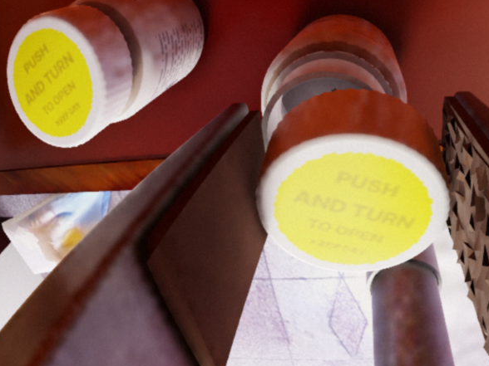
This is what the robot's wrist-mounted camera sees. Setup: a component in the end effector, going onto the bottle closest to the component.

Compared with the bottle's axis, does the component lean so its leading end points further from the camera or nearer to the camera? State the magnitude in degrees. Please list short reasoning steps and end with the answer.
If it were straight, the component would be seen about 27° from end-on
It's seen about 38° from end-on
Its tail end leans 38 - 27 = 11° further from the camera, so its leading end points nearer to the camera
So: 11 degrees nearer
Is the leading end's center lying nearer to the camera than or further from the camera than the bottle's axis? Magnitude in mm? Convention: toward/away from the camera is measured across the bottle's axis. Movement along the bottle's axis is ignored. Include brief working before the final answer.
Leading end at (353, 166), bottle at (326, 135)
Gap along the axis ≈ 9.6 mm
Pushed straight on, it lands at (354, 147)
Its miss has a component of 8.3 px further from the camera
Scale that way ≈ 3.92 px/mm
Offset = 8.3 / 3.92 = 2.1 mm
So: 2.1 mm further
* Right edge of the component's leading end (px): (438, 174)
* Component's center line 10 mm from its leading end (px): (353, 197)
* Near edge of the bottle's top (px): (333, 70)
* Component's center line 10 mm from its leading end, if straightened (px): (352, 189)
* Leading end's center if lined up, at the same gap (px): (322, 153)
